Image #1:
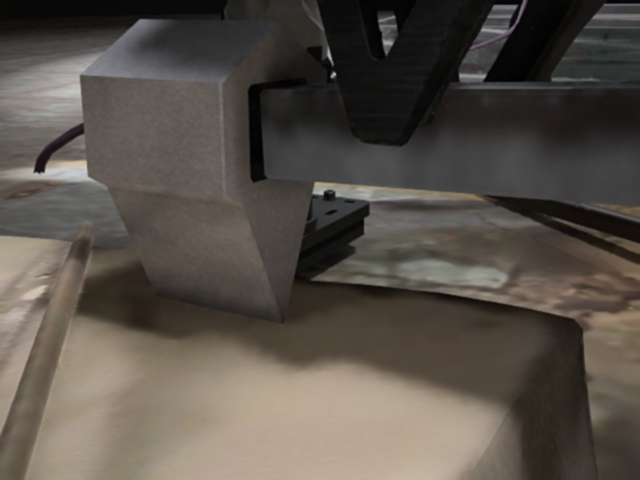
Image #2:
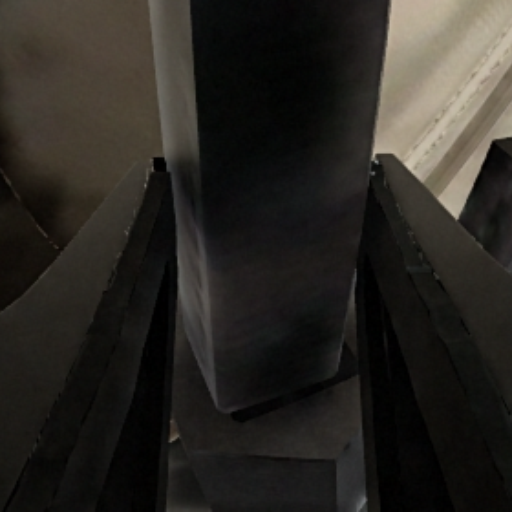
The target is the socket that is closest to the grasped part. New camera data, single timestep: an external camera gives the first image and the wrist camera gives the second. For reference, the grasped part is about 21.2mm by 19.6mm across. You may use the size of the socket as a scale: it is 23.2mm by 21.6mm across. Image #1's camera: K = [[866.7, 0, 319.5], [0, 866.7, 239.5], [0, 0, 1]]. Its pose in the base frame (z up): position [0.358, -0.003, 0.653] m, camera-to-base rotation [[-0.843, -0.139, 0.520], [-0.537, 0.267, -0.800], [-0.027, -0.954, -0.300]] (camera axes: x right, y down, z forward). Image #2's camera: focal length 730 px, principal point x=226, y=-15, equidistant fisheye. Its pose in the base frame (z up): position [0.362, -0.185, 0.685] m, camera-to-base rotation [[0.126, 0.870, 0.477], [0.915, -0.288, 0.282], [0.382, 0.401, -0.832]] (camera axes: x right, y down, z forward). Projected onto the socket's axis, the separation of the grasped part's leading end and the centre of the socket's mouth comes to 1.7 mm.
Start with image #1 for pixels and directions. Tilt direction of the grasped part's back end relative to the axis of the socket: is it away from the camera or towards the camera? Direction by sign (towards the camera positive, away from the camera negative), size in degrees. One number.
+5.5
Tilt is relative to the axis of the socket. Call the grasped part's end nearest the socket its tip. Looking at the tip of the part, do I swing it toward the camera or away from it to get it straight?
Toward
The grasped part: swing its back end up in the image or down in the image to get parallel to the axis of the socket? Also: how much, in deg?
2.5 deg down
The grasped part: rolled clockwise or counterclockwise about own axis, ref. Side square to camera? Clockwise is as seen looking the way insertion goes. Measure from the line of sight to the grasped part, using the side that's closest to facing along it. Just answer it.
Counterclockwise
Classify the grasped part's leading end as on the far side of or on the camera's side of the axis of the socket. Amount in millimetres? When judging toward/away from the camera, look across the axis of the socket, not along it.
3 mm to the far side
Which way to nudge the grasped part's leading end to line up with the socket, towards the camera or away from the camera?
Towards
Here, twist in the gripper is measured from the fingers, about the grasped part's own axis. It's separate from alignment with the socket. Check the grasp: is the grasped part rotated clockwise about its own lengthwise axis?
No
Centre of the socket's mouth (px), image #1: x=279, y=128
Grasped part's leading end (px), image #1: x=292, y=129
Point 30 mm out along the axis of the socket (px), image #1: x=396, y=138
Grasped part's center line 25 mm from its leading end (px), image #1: x=383, y=132
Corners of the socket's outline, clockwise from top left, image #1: x=247, y=85, x=307, y=76, x=308, y=166, x=250, y=183
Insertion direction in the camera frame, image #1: [-0.84, -0.14, 0.52]
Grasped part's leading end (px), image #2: x=259, y=350
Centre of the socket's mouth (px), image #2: x=275, y=351
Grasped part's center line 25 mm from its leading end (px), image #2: x=260, y=262
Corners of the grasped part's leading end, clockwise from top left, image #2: x=182, y=324, x=293, y=290, x=340, y=374, x=219, y=415
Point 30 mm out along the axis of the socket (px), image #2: x=259, y=242
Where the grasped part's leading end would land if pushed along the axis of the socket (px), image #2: x=260, y=355
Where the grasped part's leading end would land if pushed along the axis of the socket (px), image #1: x=286, y=129
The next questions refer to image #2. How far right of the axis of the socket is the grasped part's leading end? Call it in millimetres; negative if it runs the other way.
-3
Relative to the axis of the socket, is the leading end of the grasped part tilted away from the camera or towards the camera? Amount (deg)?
2.0 deg away
